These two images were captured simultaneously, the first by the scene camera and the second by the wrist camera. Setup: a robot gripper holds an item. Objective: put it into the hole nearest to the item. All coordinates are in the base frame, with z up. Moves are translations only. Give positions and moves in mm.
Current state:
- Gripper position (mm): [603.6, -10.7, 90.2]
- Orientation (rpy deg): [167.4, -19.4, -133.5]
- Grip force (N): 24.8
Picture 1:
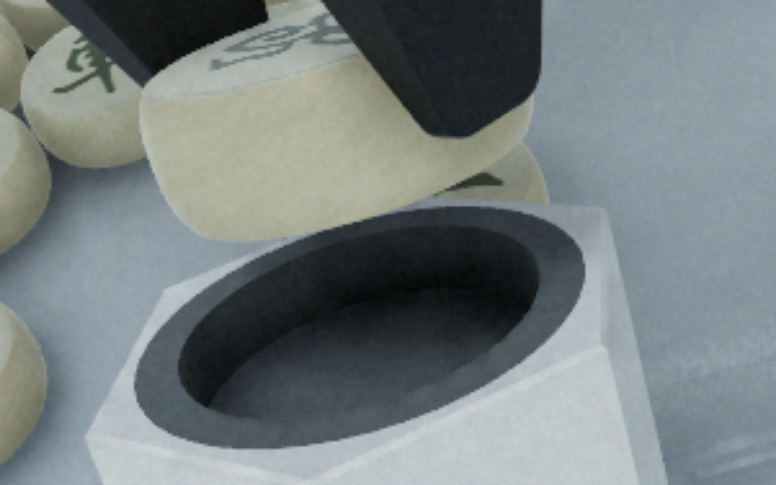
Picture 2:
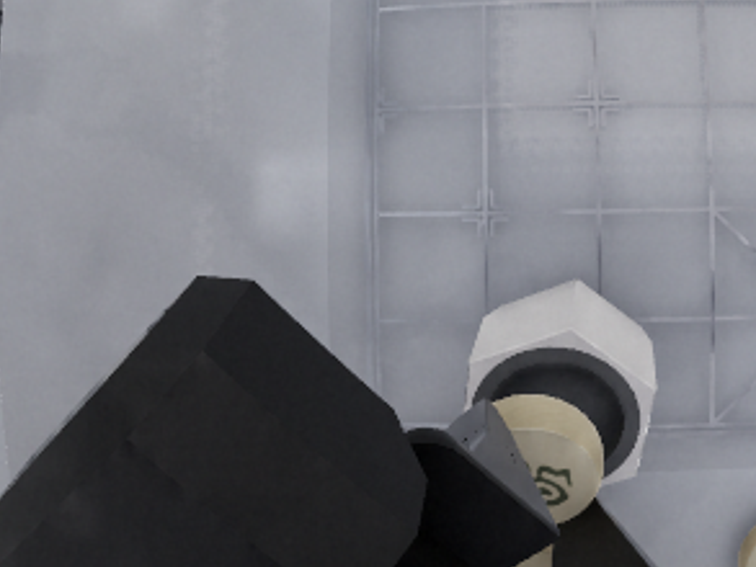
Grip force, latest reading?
24.8 N
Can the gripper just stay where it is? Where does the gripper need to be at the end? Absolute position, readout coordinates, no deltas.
[603.6, -10.7, 90.2]
